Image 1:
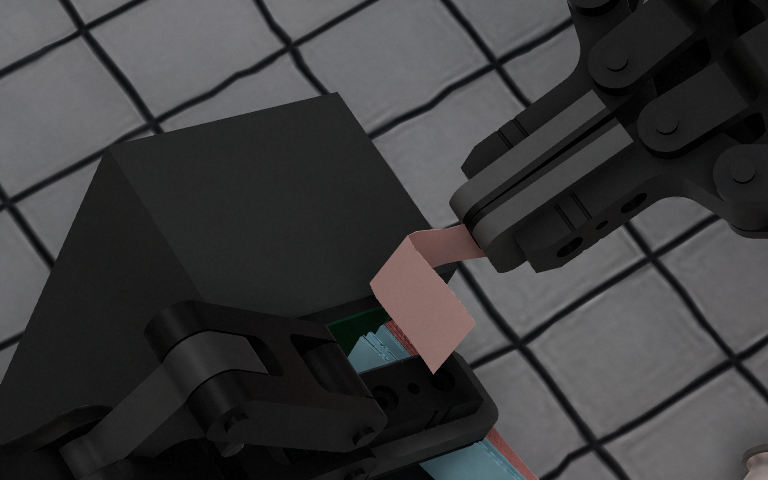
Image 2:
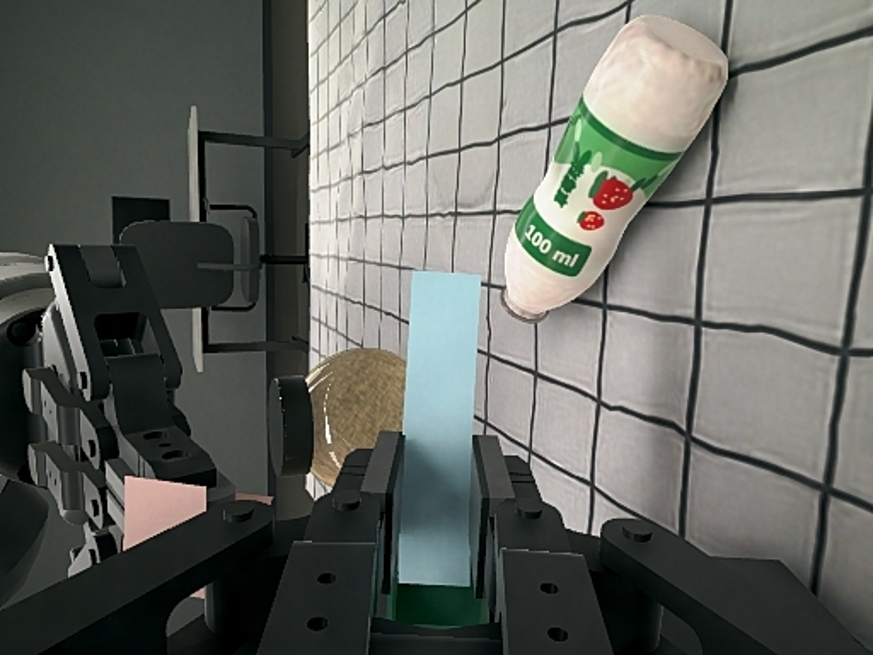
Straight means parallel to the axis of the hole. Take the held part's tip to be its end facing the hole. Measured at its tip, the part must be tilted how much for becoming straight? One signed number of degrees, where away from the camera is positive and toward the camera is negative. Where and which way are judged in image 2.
+11°
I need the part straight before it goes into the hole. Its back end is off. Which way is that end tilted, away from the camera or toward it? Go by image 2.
Away from the camera.
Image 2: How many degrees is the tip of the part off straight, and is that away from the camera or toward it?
11°, toward the camera
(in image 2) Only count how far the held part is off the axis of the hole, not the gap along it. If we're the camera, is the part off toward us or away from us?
away from us
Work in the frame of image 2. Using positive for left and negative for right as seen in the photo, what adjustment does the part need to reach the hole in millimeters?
-3 mm
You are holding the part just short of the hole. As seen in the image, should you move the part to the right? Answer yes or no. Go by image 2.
Yes
